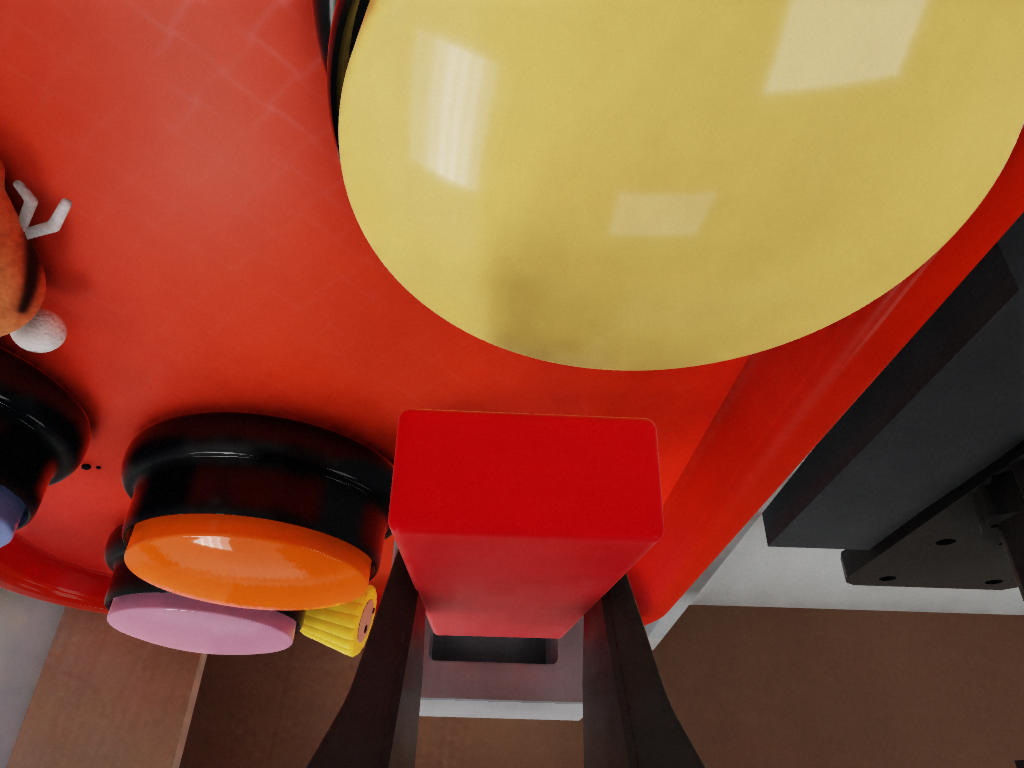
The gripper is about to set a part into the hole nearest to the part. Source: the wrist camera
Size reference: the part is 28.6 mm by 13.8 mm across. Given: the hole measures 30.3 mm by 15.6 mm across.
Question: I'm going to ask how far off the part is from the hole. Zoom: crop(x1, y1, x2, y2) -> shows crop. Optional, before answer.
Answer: crop(250, 300, 690, 740)
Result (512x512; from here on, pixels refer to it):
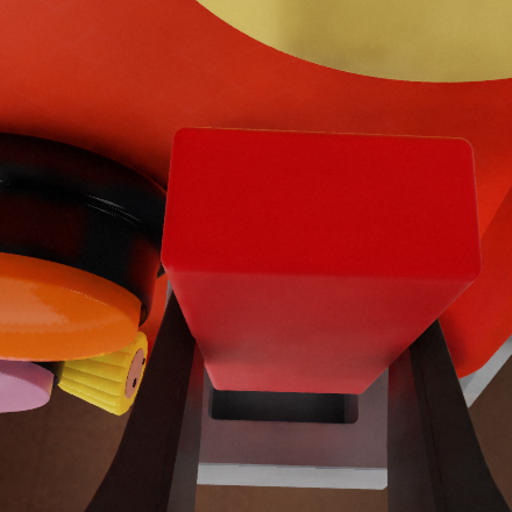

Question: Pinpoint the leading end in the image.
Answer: (289, 354)

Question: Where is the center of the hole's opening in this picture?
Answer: (284, 381)

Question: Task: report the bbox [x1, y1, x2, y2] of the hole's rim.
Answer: [207, 340, 358, 424]

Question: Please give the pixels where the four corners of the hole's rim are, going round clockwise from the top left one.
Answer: (213, 340), (357, 346), (358, 424), (207, 419)

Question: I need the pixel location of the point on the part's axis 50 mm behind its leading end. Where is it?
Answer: (302, 295)

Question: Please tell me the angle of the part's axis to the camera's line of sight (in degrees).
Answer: 9 deg

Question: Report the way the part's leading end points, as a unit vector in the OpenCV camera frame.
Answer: [-0.05, 0.44, 0.90]

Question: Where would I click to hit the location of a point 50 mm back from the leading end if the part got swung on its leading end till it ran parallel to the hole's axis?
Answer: (313, 258)

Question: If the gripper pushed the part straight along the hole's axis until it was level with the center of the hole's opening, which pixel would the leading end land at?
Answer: (285, 373)

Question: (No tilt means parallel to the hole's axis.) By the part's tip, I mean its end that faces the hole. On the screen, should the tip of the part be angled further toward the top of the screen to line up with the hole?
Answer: No

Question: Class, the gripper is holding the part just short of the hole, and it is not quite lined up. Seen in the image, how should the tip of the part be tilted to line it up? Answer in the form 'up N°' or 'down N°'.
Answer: down 6°

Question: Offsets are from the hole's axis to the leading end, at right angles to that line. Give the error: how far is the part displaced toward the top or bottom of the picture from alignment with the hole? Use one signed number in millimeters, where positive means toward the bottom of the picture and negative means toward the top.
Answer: -2 mm

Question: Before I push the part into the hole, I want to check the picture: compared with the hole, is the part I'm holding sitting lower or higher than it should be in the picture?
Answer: higher

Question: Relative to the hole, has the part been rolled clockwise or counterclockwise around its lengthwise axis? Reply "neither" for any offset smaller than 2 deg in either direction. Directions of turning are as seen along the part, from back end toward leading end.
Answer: neither

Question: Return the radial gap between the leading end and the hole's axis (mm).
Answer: 2 mm
